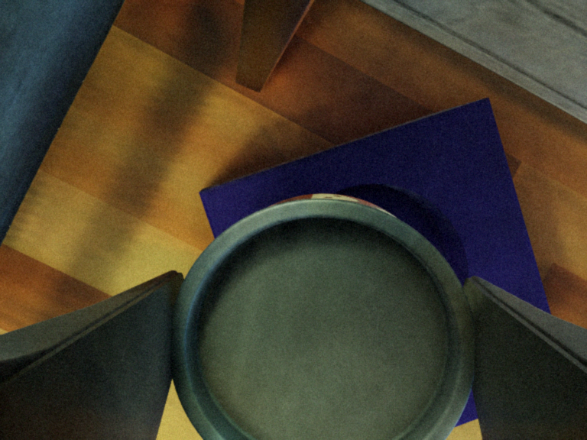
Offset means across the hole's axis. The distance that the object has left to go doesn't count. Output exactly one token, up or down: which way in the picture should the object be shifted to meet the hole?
up
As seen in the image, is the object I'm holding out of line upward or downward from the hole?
downward
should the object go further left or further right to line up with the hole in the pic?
further right
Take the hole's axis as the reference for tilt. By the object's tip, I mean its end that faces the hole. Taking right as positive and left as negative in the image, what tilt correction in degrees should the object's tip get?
-10°
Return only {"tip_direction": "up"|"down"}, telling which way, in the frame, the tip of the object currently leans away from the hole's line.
{"tip_direction": "up"}
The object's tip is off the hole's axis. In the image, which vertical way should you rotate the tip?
Down
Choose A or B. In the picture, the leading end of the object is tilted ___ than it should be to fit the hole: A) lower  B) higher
B
